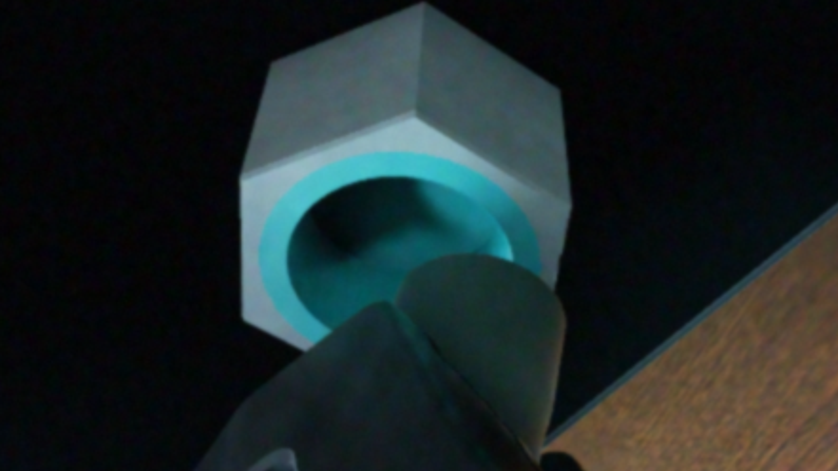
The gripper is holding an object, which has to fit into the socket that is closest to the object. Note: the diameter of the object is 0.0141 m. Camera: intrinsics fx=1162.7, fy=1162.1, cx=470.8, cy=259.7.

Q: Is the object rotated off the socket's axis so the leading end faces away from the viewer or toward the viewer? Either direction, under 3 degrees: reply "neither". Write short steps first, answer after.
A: If it were straight, the object would be seen about 42° from end-on
It's seen about 46° from end-on
Its tail end leans 46 - 42 = 4° away from the viewer, so its leading end points toward the viewer
So: toward

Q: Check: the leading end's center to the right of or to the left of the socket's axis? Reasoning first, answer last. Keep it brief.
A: Leading end at (480, 312), socket at (400, 268)
Gap along the axis ≈ 4.9 mm
Pushed straight in, it lands at (480, 273)
Its miss has a component of 80.7 px to the right
Scale that way ≈ 11.77 px/mm
Offset = 80.7 / 11.77 = 6.9 mm
So: right

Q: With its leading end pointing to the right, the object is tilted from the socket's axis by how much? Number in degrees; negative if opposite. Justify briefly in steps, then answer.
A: Leading end at (480, 312)
10 mm back along its center line: (458, 405)
If it were straight, that would be at (480, 401)
The difference has a component of 21.3 px to the left
At about 13.25 px/mm, that's 21.3 / 13.25 = 1.6 mm
Its tail end leans asin(1.6 / 10) = 9° that way, so its leading end points to the right
So: 9

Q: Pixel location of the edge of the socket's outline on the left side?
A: (286, 263)

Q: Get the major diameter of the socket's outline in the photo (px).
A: 227 px

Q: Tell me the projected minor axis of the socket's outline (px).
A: 173 px

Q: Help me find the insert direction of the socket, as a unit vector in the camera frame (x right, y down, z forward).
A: [0.01, -0.64, 0.77]

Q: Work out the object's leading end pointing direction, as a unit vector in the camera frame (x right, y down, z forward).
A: [0.17, -0.67, 0.72]

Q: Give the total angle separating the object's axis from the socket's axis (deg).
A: 10 degrees
